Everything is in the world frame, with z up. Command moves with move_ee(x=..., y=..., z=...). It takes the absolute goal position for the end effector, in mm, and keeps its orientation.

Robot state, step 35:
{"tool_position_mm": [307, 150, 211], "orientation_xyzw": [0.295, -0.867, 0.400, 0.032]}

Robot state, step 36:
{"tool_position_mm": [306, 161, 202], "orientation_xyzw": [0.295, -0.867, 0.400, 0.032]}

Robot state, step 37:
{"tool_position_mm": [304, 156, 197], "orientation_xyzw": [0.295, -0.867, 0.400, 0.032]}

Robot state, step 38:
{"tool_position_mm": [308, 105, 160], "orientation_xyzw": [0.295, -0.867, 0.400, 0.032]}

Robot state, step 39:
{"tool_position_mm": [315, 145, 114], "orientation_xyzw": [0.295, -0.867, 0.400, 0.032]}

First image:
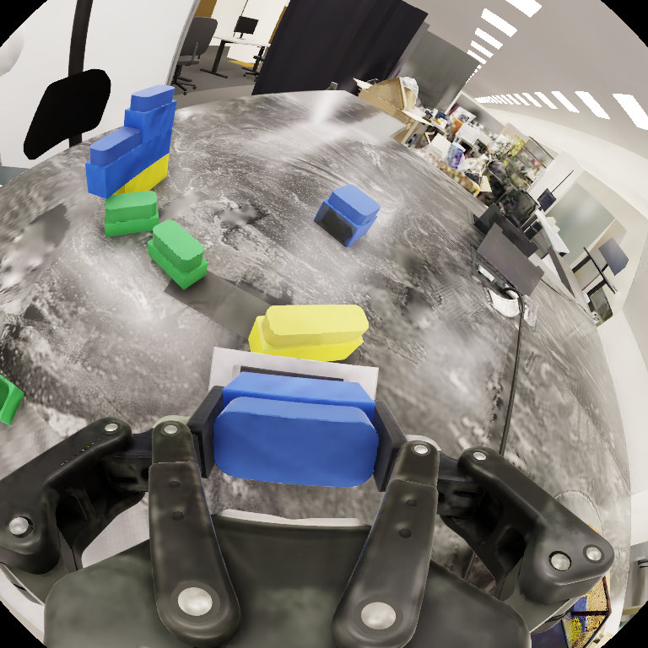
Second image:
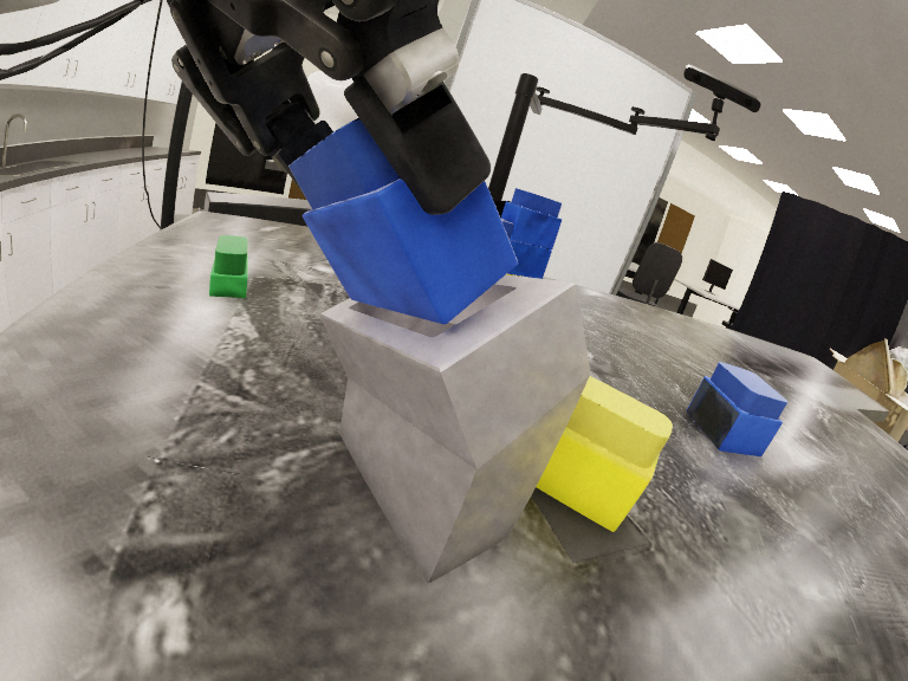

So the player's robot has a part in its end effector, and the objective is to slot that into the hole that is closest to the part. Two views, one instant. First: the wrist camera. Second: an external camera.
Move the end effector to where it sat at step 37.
move_ee(x=304, y=156, z=197)
